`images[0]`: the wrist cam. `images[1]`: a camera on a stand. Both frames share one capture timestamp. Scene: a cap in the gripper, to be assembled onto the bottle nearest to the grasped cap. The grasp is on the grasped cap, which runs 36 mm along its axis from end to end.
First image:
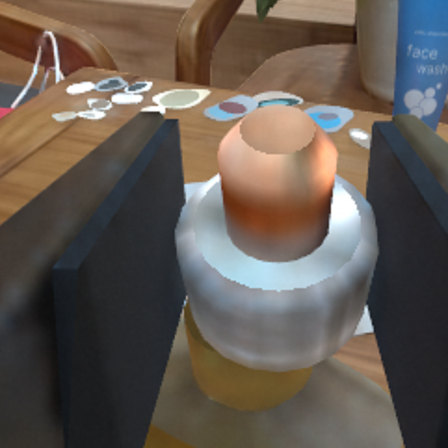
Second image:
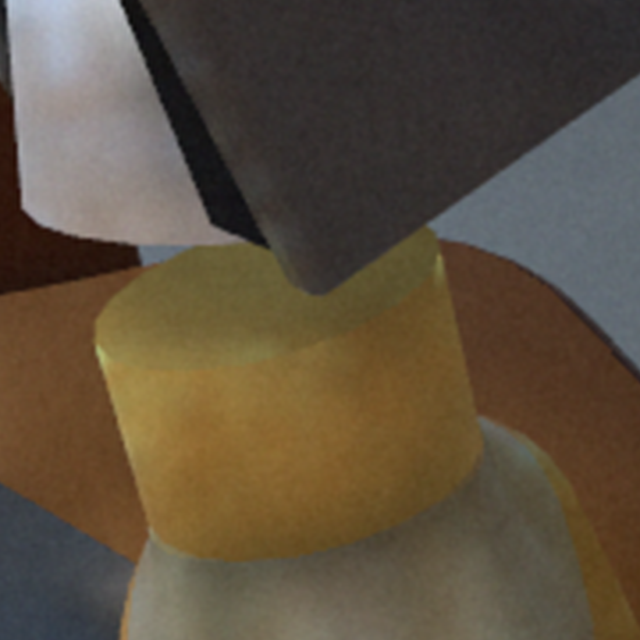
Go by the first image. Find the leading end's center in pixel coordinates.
(277, 292)

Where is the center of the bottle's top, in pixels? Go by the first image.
(250, 307)

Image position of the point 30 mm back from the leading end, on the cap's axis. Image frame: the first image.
(277, 166)

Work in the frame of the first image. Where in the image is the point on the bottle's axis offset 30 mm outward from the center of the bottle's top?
(243, 166)

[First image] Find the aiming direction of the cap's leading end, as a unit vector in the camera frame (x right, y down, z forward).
[-0.02, 0.56, 0.83]

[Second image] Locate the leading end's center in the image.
(237, 184)

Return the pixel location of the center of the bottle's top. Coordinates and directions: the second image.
(264, 287)

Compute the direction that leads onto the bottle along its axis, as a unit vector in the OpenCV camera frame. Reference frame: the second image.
[0.31, 0.82, 0.48]

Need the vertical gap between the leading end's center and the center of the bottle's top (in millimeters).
6 mm

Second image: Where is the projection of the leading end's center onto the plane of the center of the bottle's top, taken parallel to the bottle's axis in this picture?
(257, 259)

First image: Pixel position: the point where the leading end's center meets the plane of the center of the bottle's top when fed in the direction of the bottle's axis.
(277, 315)

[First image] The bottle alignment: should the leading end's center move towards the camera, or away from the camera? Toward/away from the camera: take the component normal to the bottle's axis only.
away

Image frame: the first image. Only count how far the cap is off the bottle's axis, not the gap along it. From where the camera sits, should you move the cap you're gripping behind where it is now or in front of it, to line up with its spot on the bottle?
Behind

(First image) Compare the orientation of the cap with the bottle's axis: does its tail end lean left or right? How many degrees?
0°

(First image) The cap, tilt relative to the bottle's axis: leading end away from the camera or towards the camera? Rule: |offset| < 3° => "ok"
away

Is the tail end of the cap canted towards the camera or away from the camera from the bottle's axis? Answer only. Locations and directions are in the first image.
towards

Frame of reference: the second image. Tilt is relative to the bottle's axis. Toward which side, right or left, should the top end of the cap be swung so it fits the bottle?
left

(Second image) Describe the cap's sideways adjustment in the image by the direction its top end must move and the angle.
Left, 12°
